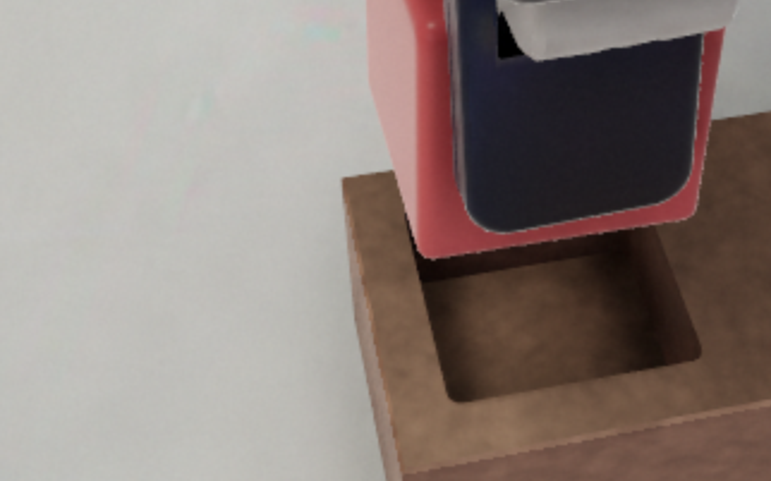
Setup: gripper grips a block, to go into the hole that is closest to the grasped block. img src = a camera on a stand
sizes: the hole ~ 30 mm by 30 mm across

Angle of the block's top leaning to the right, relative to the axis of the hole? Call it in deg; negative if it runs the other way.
+1

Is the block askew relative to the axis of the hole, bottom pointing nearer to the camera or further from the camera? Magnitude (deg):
nearer, 5°

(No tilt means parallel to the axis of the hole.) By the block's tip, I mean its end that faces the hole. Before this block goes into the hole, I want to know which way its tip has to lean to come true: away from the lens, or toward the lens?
Away from the lens

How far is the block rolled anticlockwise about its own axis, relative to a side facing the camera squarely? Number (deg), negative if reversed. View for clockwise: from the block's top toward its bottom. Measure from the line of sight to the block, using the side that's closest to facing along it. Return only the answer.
+17

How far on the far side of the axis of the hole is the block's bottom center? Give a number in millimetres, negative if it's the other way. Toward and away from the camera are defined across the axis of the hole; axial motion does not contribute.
-1.8

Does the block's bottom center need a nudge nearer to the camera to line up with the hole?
no

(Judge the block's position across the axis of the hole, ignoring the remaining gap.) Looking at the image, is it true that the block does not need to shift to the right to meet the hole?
No

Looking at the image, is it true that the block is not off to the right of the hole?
Yes

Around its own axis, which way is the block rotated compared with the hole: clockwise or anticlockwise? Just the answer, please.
anticlockwise

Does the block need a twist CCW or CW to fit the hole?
It needs a 2° twist CW.

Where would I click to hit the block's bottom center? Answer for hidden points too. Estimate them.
(524, 151)

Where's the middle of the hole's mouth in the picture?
(547, 280)

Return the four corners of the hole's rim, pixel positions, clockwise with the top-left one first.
(402, 207), (633, 170), (706, 358), (449, 405)

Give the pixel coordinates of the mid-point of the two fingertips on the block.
(530, 86)

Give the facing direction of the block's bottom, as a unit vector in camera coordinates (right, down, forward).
[-0.04, 0.75, 0.66]

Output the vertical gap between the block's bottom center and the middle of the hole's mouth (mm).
24.1 mm

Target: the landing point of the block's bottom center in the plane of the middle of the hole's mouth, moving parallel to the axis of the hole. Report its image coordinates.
(520, 290)
